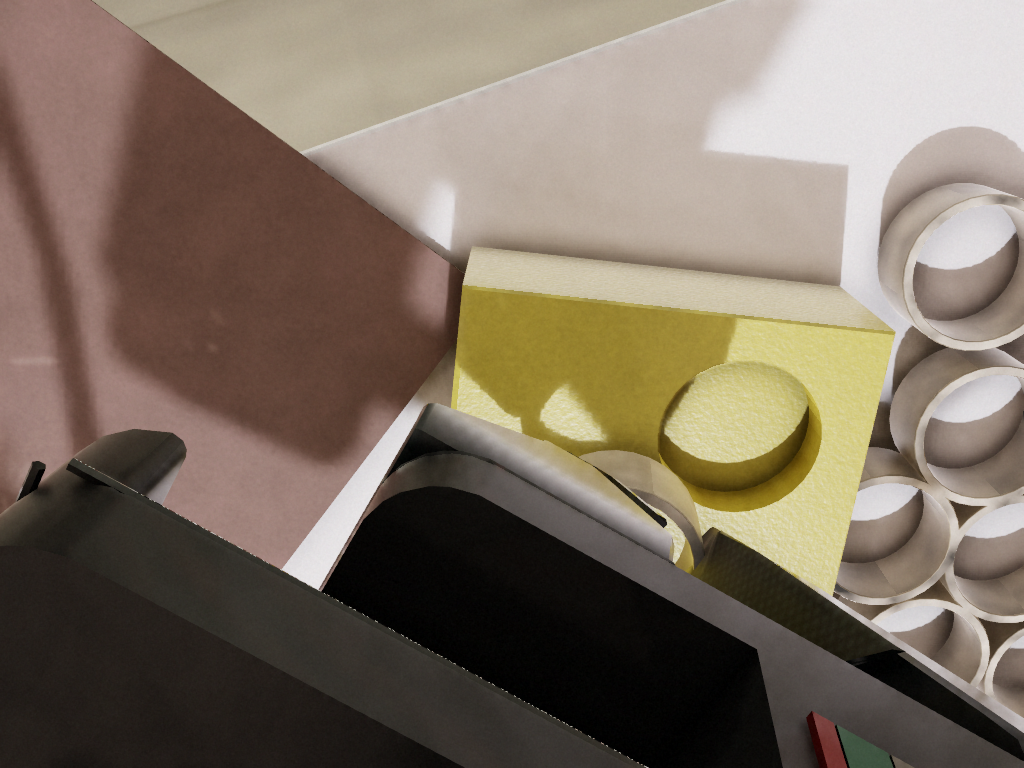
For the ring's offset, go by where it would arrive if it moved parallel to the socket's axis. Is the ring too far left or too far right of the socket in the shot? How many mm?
Left, 23.0 mm
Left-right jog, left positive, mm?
-23.0 mm
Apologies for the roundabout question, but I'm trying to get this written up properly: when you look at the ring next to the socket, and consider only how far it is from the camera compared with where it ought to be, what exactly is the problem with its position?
It's too far from the camera
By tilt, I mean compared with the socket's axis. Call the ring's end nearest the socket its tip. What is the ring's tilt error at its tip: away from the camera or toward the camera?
The tip is off by 2° away from the camera.
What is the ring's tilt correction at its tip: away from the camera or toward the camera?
The tip needs 2° toward the camera.
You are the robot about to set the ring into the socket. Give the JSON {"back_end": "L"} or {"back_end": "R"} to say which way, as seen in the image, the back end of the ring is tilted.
{"back_end": "L"}
